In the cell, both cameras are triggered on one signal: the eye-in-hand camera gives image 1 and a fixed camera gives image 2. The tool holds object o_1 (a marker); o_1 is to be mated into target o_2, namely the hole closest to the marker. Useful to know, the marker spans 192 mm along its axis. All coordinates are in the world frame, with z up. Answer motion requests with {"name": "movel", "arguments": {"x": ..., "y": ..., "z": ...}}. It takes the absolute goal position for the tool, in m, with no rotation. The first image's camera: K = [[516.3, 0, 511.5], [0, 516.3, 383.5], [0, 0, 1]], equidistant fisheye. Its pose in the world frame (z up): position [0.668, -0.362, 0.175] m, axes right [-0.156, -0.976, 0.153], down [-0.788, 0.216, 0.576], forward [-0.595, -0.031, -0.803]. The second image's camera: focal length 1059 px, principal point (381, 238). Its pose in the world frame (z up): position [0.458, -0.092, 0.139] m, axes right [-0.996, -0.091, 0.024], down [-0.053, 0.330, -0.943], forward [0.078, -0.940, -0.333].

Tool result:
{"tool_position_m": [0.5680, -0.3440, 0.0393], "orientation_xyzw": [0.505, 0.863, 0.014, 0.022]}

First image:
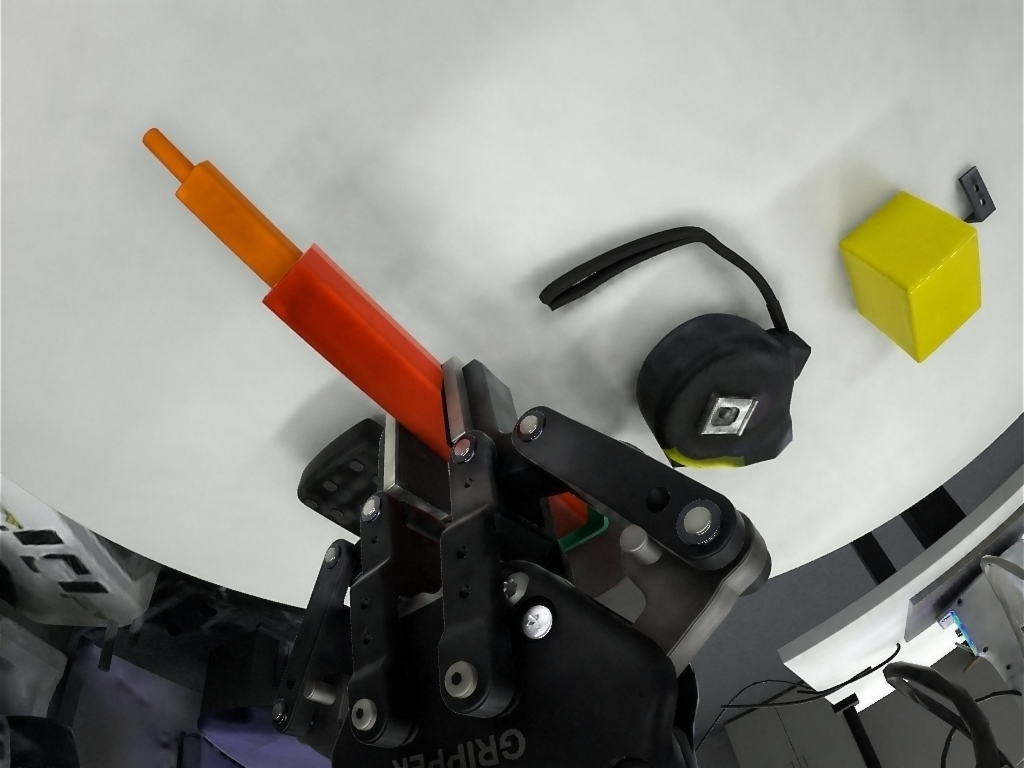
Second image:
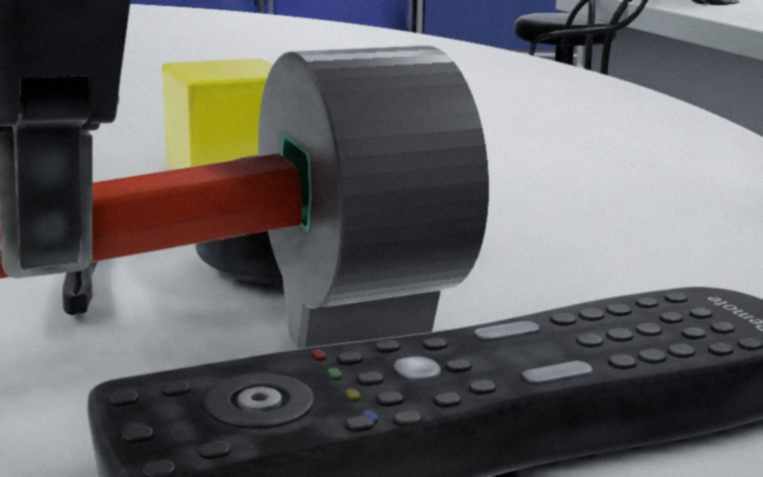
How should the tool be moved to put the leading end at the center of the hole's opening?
{"name": "movel", "arguments": {"x": 0.5672, "y": -0.3477, "z": 0.0403}}
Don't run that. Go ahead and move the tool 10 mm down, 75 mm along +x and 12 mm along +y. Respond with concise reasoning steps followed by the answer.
Now at [0.5680, -0.3440, 0.0393]
Move by [0.0750, 0.0120, -0.0100]
x: 0.5680 + 0.0750 = 0.6430
y: -0.3440 + 0.0120 = -0.3320
z: 0.0393 - 0.0100 = 0.0293
Answer: {"name": "movel", "arguments": {"x": 0.6430, "y": -0.3320, "z": 0.0293}}
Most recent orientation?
[0.505, 0.863, 0.014, 0.022]
